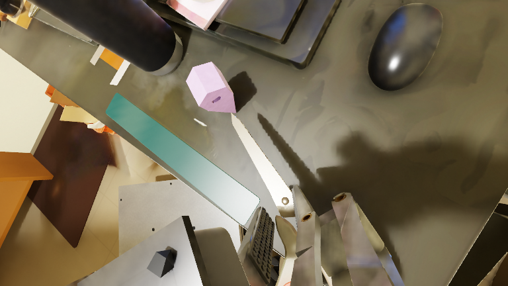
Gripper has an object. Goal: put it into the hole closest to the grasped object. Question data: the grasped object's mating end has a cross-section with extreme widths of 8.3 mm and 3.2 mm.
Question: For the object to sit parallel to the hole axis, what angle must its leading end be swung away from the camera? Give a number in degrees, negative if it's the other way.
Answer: -6

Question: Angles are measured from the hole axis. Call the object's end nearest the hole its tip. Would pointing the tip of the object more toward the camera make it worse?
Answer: No

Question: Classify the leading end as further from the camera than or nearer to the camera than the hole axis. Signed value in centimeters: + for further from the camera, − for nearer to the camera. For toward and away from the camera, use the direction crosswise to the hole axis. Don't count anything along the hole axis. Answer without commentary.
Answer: -0.06

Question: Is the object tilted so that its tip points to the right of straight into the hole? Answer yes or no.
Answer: yes

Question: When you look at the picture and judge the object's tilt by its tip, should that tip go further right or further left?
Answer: The tip should go further left.

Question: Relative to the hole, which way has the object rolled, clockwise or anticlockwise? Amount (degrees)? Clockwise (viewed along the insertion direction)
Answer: Hard to tell from this view: probably between 16 degrees clockwise and 46 degrees anticlockwise. I'd look again from closer, or from another side.

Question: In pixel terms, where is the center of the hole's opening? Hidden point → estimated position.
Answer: (216, 99)

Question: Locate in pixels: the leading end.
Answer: (231, 112)

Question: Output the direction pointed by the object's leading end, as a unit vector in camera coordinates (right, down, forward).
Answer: [-0.44, -0.83, 0.35]

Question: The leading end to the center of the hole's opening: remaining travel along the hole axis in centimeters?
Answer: 2.27 cm

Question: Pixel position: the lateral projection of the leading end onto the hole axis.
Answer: (225, 116)

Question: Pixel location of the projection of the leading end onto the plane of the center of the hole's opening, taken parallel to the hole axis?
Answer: (222, 96)
